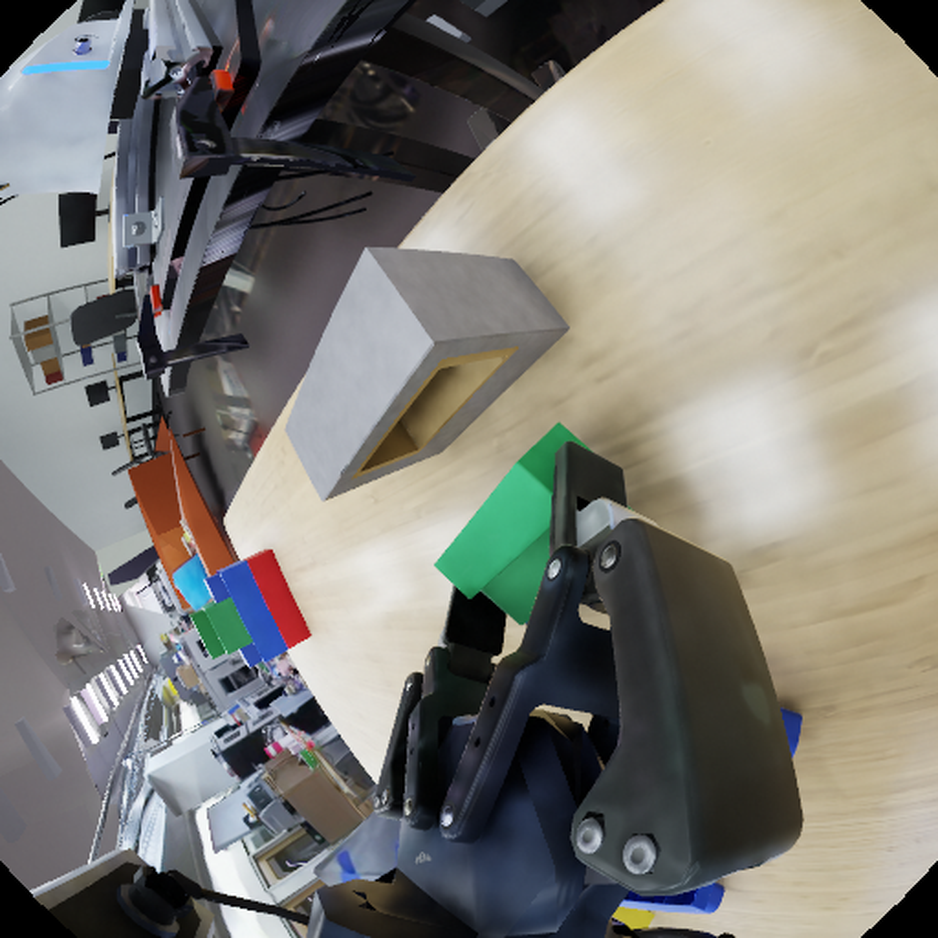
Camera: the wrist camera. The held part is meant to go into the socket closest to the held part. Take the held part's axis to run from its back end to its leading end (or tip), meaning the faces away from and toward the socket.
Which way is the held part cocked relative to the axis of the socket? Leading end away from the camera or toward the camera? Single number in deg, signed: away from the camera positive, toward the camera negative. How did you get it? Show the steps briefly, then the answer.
If it were straight, the held part would be seen about 88° from end-on
It's seen about 87° from end-on
Its back end leans 88 - 87 = 1° toward the camera, so its leading end points away from the camera
Answer: 1
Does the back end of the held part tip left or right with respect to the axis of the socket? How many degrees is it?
Right, 15°
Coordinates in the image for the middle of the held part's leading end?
[491, 499]
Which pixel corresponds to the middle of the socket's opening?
[427, 417]
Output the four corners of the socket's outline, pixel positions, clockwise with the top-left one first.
[439, 368], [507, 355], [419, 449], [359, 472]
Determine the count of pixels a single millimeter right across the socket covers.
2.8
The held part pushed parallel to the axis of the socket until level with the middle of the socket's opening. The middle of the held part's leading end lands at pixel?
[434, 410]
